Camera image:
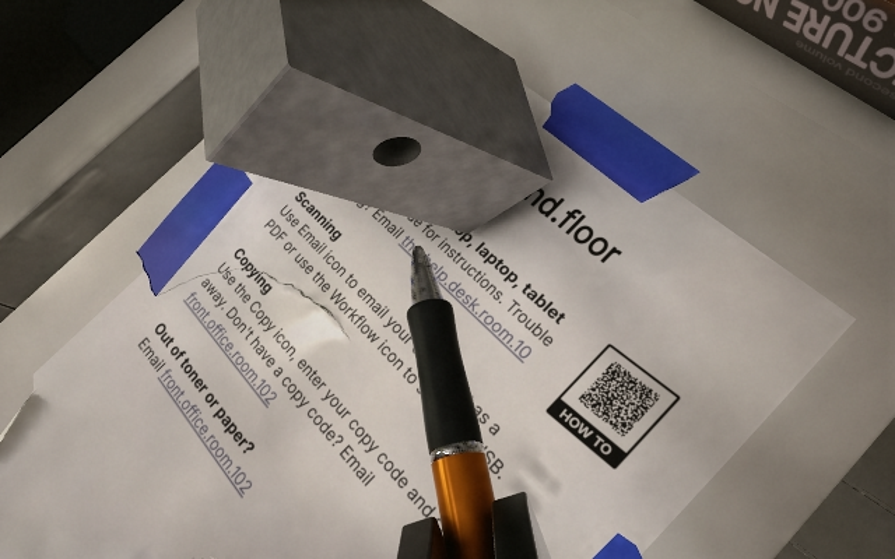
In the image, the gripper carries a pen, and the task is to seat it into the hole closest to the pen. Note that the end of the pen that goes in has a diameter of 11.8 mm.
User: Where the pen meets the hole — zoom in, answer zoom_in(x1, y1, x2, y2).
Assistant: zoom_in(240, 40, 680, 480)
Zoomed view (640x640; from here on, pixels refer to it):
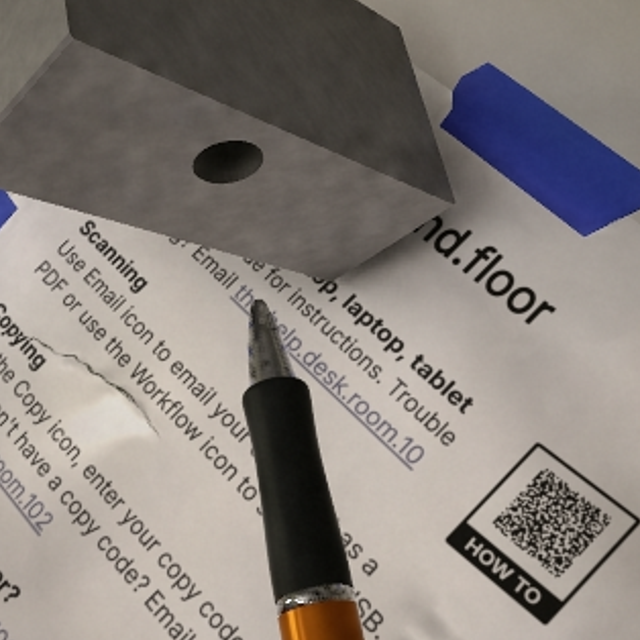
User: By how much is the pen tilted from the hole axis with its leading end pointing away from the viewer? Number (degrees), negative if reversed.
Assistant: 6
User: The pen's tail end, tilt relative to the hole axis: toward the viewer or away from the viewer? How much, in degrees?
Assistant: 6° toward
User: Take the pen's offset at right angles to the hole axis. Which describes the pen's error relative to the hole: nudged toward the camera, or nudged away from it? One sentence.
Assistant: It's nudged toward the camera.
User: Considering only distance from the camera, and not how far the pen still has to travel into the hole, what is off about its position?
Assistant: It is too close to the camera
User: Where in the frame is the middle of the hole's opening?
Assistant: x=228, y=162
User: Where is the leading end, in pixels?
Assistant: x=257, y=302
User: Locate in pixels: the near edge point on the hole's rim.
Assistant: x=223, y=141
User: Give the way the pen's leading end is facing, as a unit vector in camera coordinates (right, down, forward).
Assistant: [-0.19, -0.86, 0.47]
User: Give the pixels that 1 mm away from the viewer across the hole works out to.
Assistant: 2.9
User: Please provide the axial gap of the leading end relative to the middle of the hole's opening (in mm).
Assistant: 33.2
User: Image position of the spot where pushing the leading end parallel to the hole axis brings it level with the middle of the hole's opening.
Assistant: x=226, y=151
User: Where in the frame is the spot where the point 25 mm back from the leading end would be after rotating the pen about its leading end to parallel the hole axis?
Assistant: x=284, y=432
